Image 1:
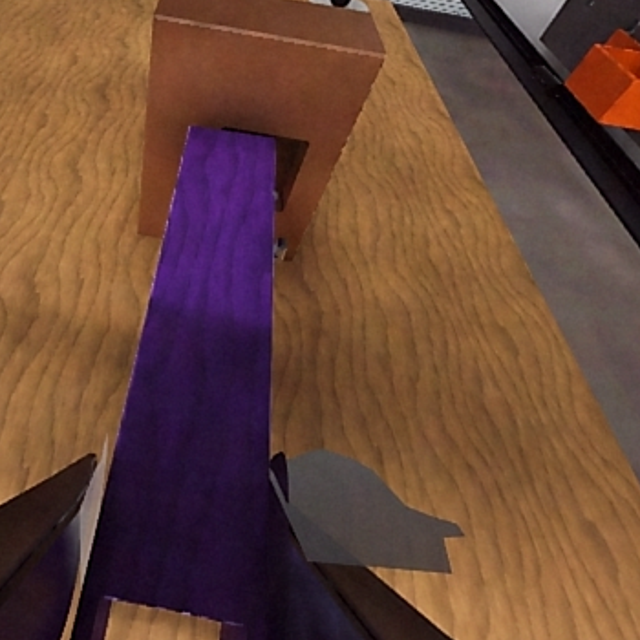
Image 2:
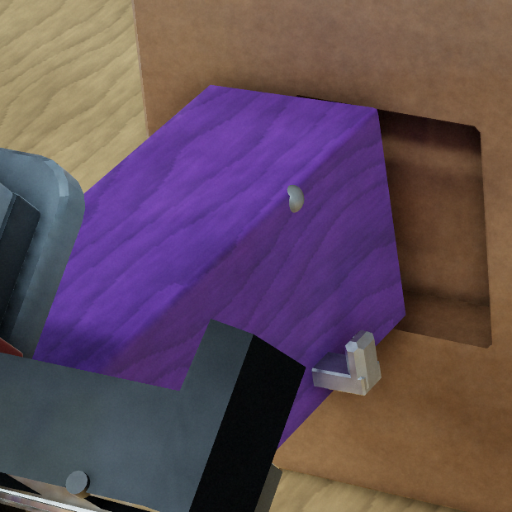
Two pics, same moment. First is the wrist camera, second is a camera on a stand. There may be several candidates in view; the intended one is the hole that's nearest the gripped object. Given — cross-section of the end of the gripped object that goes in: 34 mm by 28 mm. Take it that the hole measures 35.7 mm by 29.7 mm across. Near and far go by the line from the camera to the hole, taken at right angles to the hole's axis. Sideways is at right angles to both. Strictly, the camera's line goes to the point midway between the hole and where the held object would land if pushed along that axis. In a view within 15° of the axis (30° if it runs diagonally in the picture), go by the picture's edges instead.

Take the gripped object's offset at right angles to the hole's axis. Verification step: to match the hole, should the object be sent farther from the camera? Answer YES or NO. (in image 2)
NO
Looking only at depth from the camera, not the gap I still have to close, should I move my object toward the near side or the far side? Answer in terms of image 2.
Toward the near side.
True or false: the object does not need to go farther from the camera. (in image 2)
True
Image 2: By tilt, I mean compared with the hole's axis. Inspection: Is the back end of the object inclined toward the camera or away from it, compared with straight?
The back end is inclined 2° away from the camera.
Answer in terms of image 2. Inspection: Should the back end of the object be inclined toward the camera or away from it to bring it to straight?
The back end should be inclined 2° toward the camera.
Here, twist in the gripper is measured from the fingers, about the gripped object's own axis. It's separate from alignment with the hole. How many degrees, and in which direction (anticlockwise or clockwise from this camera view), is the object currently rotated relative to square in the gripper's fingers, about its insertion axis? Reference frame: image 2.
3°, anticlockwise
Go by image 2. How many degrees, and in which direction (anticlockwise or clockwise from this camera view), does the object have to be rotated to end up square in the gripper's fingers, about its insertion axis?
3°, clockwise
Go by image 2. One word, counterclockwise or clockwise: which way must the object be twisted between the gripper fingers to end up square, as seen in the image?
clockwise
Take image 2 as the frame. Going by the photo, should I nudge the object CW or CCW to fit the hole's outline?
Nudge it 3° CW.
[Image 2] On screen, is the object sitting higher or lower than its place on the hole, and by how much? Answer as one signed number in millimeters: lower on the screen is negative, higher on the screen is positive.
+10.5 mm
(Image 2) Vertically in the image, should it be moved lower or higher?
Lower
